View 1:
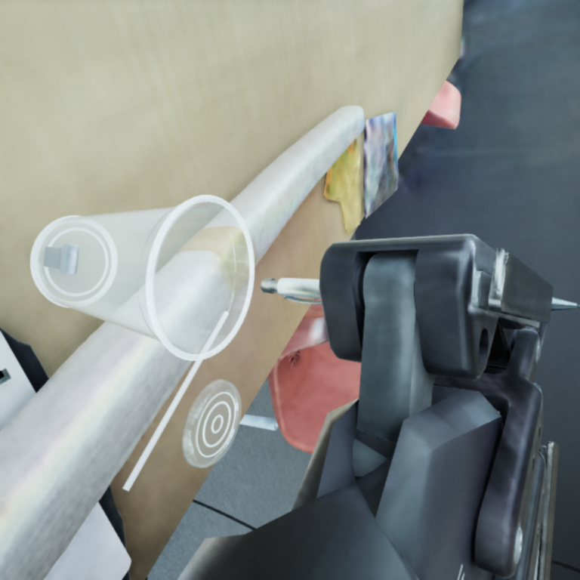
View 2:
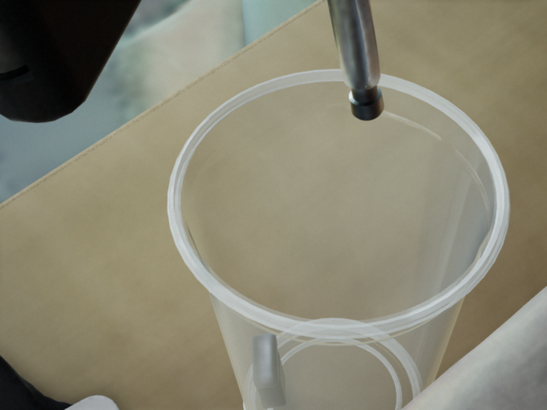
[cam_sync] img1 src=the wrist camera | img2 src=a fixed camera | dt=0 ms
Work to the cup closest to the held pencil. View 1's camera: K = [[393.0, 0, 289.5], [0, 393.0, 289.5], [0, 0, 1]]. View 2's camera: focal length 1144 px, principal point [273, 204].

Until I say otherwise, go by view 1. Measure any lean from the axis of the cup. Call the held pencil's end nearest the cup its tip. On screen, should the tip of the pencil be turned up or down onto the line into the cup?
up
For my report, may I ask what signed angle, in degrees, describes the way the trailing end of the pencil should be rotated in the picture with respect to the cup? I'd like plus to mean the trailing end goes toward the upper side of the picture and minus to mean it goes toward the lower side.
-3.0°
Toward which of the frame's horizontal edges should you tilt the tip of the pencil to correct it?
Toward the top edge
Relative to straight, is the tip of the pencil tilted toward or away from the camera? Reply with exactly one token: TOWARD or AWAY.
AWAY
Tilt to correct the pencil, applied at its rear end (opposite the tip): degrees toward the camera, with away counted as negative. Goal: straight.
-8.8°
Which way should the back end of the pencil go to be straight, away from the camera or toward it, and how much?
Away from the camera, 8.8 degrees.
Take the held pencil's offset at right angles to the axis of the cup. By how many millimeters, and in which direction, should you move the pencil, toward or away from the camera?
7.3 mm toward the camera
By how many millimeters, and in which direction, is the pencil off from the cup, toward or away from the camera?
7.3 mm away from the camera
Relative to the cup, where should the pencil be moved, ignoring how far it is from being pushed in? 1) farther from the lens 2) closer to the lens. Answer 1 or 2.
2
